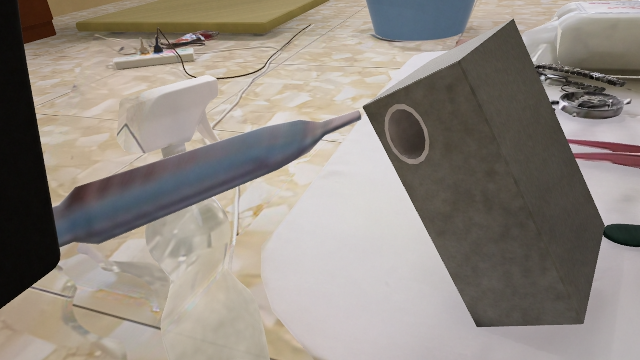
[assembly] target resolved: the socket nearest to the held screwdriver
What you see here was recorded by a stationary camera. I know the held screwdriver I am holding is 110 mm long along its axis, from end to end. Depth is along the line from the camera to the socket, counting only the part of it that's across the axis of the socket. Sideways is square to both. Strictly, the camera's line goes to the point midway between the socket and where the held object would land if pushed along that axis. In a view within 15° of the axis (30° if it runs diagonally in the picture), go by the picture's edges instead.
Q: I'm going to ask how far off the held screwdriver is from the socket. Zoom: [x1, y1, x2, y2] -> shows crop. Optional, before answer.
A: [240, 0, 490, 250]
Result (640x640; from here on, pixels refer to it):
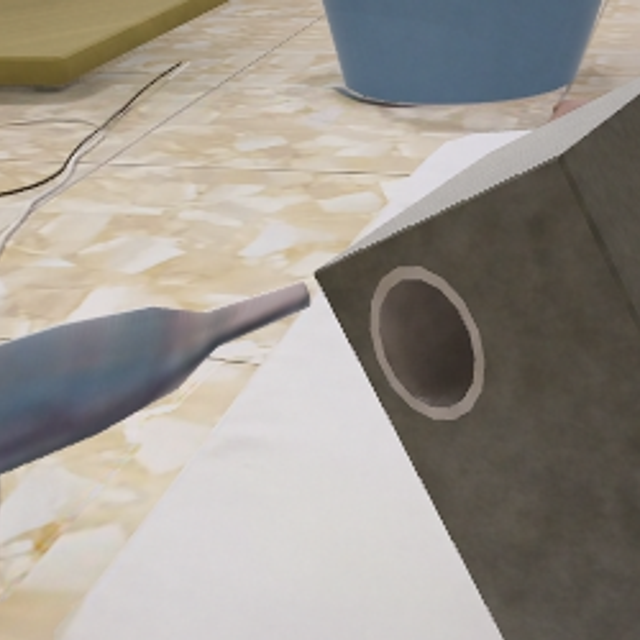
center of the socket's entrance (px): (426, 344)
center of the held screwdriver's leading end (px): (305, 294)
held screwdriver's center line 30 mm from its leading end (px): (92, 370)
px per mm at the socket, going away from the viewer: 7.7
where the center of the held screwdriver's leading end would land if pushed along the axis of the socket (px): (356, 258)
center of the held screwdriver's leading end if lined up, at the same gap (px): (379, 386)

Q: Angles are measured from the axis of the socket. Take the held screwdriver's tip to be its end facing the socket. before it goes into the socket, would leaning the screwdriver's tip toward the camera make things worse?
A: yes

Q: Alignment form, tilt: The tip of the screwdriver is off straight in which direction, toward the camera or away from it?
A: The tip is off straight by 3° toward the camera.

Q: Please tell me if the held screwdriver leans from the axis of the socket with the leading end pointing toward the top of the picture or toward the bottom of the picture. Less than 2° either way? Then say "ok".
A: down

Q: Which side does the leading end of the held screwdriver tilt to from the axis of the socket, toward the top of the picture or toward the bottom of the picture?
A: down
